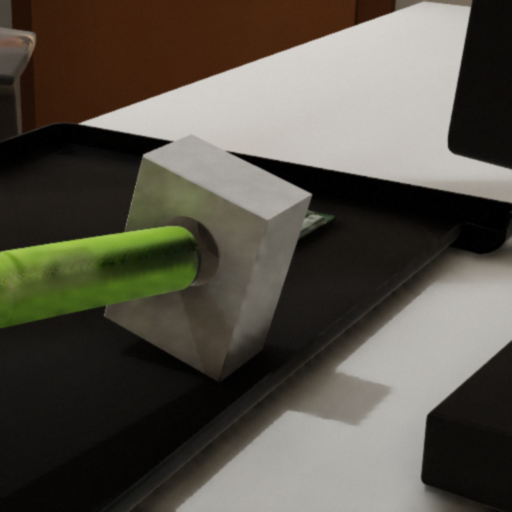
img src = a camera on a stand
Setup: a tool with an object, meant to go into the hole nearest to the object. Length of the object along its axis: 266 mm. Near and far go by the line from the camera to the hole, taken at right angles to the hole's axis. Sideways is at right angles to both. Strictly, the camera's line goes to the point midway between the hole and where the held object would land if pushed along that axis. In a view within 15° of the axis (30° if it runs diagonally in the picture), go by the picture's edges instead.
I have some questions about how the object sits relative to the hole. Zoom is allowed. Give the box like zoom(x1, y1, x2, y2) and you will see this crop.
zoom(30, 120, 300, 390)
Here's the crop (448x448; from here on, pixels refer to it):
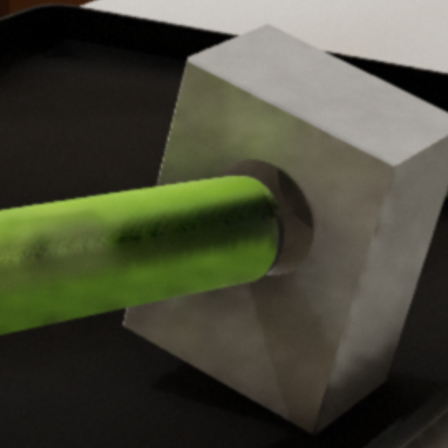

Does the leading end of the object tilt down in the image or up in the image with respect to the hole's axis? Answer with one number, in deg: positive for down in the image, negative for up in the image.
+13

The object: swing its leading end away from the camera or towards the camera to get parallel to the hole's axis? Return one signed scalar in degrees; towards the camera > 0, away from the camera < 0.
-4

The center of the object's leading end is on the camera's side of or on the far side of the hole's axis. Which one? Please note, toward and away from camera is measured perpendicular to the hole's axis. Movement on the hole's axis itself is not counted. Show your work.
Leading end at [249, 226], hole at [262, 217]
Gap along the axis ≈ 2.5 mm
Pushed straight in, it lands at [257, 222]
Its miss has a component of 6.6 px away from the camera
Scale that way ≈ 4.44 px/mm
Offset = 6.6 / 4.44 = 1.5 mm
Answer: Far side
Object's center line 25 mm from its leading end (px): [148, 245]
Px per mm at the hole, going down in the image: 5.6
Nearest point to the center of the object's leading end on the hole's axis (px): [254, 221]
